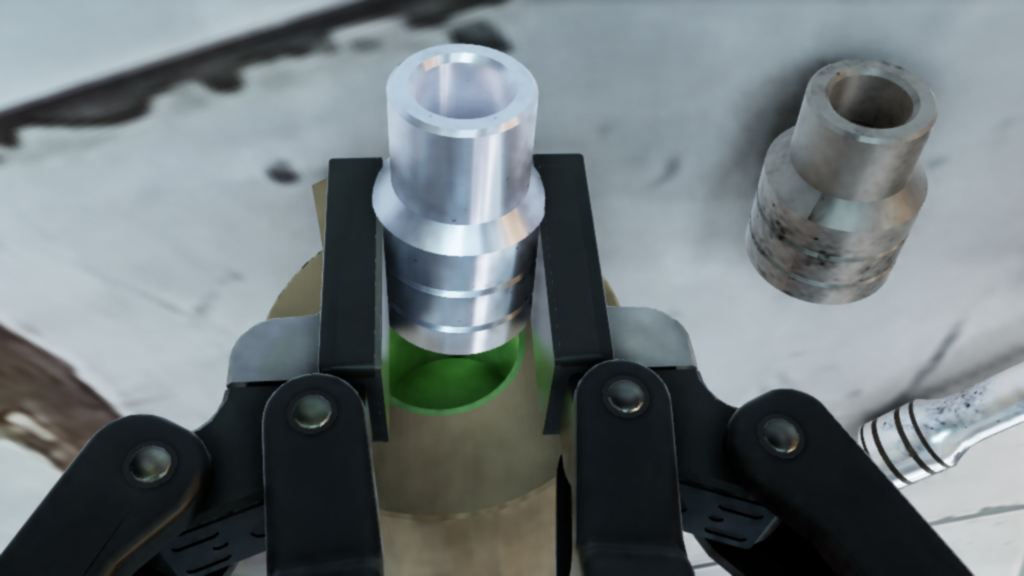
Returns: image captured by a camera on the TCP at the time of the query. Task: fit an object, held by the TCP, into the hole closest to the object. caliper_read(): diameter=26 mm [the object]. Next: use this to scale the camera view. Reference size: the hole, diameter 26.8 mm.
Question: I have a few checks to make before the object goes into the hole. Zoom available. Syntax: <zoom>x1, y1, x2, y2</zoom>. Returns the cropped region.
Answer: <zoom>290, 0, 810, 520</zoom>
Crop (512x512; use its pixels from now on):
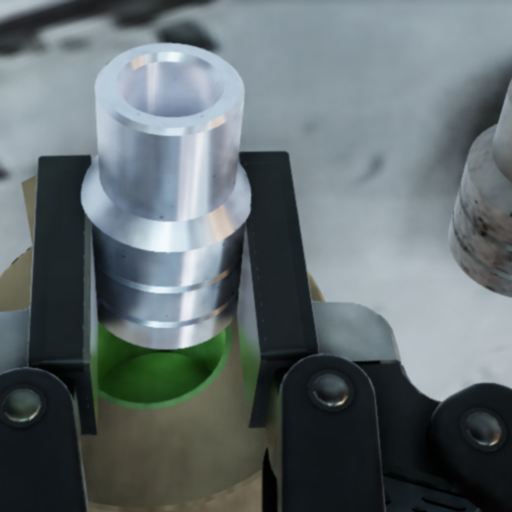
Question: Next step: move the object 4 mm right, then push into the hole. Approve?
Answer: No. That move goes the wrong way. Swing the object's rear end 5.0° left and 3.1° to the near side, pivoting on its leading end. Move the object 4 mm left. Then slide it straight in.
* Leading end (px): (165, 290)
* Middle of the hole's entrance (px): (150, 337)
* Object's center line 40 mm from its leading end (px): (169, 96)
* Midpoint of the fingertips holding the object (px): (163, 192)
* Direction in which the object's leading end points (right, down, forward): [-0.06, 0.66, 0.75]
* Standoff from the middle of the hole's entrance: 13 mm
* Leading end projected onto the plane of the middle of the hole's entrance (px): (170, 333)
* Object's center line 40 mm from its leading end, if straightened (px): (145, 108)
